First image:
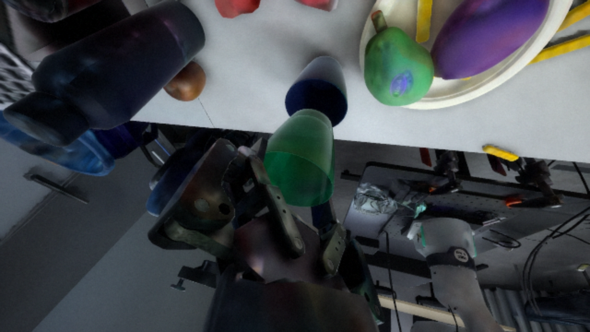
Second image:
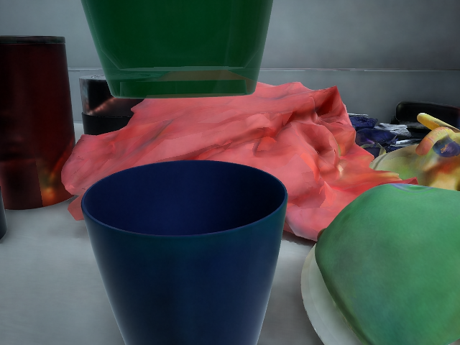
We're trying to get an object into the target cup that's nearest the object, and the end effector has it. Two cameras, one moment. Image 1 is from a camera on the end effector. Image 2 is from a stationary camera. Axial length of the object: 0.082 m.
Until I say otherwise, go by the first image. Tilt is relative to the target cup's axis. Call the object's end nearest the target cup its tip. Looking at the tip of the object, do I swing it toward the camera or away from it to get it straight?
Toward

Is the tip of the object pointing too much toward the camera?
No

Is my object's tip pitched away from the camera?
Yes.

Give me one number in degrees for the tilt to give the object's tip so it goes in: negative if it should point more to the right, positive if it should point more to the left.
+2.7°

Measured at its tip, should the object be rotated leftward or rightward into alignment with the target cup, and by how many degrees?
Leftward, 2.7°

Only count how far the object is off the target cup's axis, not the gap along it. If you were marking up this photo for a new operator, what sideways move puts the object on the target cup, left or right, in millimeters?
Left, 0.8 mm

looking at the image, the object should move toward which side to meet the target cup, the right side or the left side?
the left side
